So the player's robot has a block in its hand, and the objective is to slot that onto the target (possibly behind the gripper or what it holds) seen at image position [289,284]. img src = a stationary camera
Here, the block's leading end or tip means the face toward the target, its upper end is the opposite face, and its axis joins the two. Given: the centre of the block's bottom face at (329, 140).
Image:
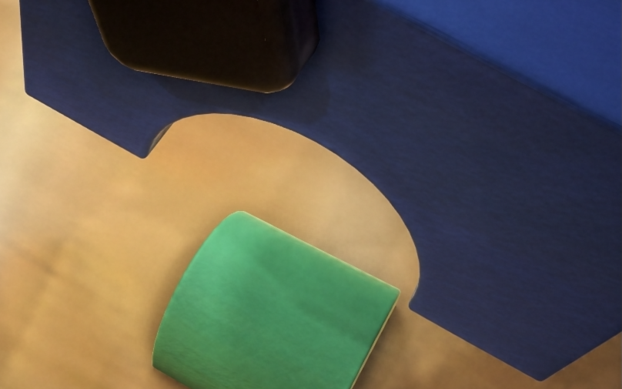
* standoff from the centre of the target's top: 37.6 mm
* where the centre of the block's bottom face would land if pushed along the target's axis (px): (296, 278)

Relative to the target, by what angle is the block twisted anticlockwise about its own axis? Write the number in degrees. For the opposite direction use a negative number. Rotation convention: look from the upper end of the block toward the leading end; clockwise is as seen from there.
2

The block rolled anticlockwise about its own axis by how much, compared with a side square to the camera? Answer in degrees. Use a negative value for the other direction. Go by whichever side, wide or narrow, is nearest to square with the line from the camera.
-4
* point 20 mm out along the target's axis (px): (303, 220)

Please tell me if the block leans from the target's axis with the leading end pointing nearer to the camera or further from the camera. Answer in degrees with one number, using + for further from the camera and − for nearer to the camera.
1

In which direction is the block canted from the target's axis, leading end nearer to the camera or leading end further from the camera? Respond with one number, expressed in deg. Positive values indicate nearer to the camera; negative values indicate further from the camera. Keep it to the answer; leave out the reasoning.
-1

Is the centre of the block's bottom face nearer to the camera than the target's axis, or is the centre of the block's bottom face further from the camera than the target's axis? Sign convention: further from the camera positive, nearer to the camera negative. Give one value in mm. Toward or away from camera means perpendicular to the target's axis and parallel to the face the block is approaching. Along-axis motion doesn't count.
1.5

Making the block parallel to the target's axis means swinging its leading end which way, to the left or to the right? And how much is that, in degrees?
right, 9°
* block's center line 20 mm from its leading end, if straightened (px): (356, 27)
